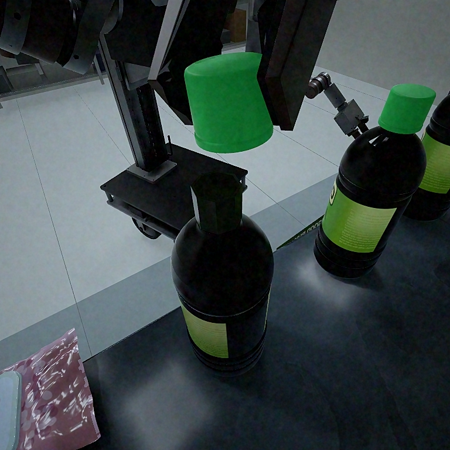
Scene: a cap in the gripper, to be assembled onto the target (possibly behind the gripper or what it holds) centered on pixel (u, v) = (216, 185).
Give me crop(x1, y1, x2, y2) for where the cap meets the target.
crop(100, 50, 360, 310)
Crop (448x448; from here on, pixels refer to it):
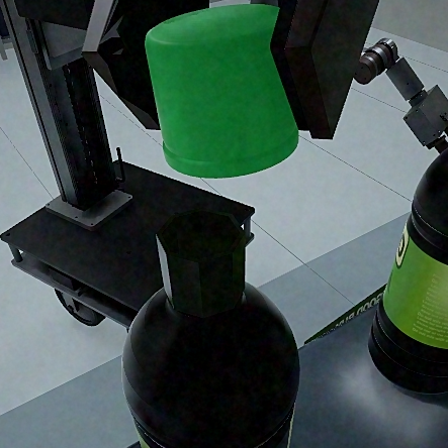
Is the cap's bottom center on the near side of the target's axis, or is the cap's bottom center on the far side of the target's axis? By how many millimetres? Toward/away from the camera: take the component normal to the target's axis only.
Near side, 6 mm
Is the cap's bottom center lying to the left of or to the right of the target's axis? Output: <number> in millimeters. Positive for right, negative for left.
9
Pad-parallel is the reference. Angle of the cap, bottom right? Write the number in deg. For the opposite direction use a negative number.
-0.2
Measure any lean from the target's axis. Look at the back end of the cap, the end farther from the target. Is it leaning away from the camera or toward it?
Away
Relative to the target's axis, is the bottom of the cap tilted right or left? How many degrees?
Right, 5.4 degrees
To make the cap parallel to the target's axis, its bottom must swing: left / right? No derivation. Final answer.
Left
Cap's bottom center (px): (230, 146)
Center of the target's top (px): (200, 233)
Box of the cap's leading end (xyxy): [165, 118, 298, 179]
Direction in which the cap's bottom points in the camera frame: [0.13, 0.73, 0.67]
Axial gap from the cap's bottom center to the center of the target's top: 29 mm
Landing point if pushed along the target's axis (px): (232, 245)
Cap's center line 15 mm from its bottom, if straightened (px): (229, 77)
